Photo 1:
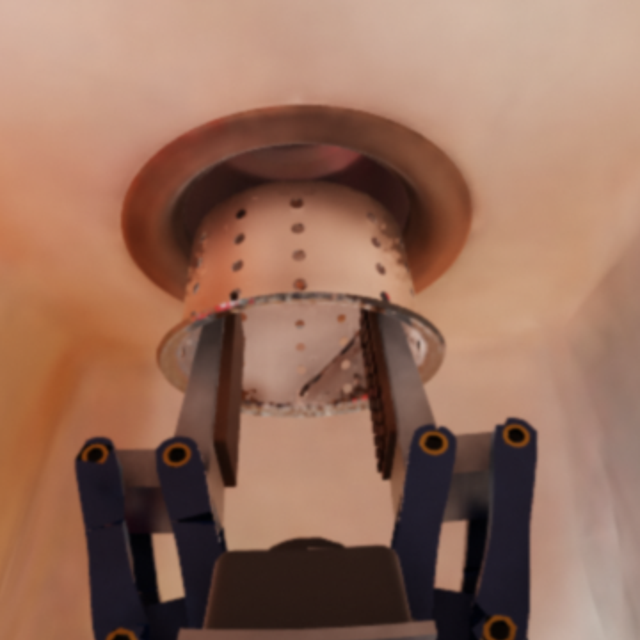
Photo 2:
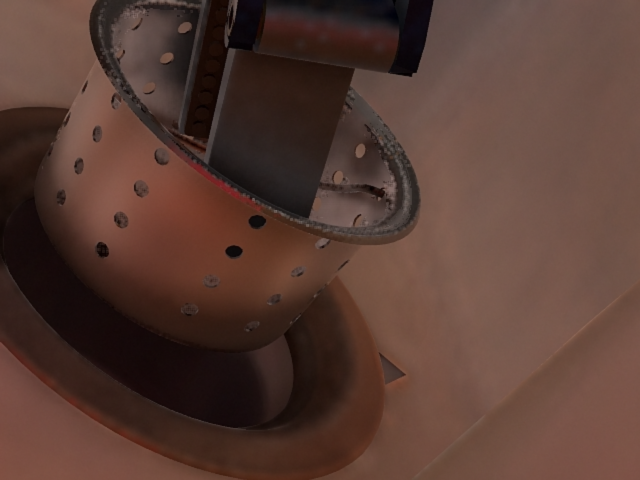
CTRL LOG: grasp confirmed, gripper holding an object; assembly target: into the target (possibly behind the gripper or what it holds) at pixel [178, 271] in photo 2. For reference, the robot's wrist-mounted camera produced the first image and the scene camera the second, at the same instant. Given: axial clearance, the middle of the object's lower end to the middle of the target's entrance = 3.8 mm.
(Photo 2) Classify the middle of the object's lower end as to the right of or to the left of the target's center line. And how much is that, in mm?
5.4 mm left
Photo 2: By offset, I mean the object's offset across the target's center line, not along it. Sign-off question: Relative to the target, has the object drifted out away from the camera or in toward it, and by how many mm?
In toward the camera, 2.1 mm
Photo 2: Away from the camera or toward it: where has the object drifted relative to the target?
Toward it
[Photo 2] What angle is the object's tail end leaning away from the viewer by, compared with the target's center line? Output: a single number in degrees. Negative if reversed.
-0.1
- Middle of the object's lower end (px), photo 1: (297, 245)
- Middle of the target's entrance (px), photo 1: (297, 246)
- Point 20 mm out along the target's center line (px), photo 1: (299, 299)
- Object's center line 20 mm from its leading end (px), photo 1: (299, 300)
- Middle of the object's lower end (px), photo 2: (163, 249)
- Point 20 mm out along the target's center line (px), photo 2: (224, 207)
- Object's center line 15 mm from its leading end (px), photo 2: (198, 200)
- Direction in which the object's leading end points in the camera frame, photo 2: [-0.54, 0.71, 0.45]
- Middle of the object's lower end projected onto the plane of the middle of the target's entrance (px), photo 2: (154, 261)
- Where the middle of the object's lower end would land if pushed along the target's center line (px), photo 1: (297, 235)
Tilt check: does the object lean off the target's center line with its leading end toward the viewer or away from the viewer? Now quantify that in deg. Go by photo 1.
0.1° toward
